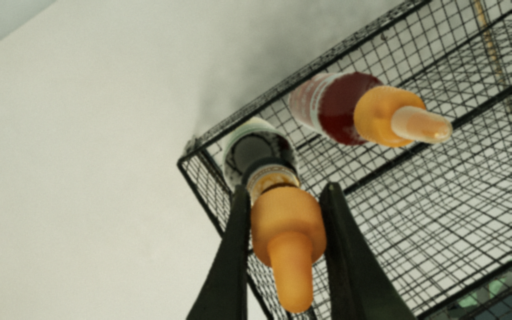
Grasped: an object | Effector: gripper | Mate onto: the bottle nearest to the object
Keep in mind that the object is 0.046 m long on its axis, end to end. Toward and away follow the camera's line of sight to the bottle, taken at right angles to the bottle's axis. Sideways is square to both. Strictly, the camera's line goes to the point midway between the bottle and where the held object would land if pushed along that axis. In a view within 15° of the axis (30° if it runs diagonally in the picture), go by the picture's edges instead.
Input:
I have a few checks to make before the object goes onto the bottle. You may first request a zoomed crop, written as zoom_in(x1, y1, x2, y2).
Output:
zoom_in(200, 80, 440, 320)
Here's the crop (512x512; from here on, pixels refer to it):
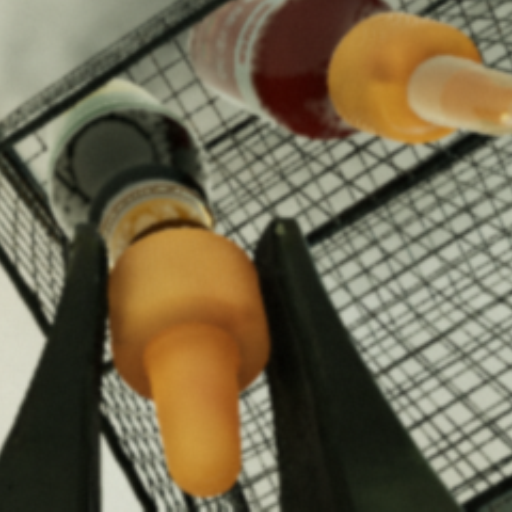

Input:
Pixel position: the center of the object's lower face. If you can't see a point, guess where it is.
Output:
[182, 288]

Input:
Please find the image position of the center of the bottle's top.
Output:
[174, 270]

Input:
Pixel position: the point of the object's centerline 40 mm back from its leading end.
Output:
[201, 455]

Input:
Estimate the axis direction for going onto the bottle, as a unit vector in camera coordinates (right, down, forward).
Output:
[-0.13, -0.27, 0.95]

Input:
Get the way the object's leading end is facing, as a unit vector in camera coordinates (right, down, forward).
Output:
[0.01, -0.49, 0.87]

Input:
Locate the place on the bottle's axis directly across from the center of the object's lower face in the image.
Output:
[183, 289]

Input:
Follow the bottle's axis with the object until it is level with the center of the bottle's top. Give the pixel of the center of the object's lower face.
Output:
[172, 269]

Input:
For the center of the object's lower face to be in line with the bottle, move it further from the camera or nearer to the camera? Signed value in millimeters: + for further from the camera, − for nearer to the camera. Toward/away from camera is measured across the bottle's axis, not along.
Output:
0.4

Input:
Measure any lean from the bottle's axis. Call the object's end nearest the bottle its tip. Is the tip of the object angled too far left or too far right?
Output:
Too far right

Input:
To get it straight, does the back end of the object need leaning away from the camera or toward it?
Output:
Toward the camera

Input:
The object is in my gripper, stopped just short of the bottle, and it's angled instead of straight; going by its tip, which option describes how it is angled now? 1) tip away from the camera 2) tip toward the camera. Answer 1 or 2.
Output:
2
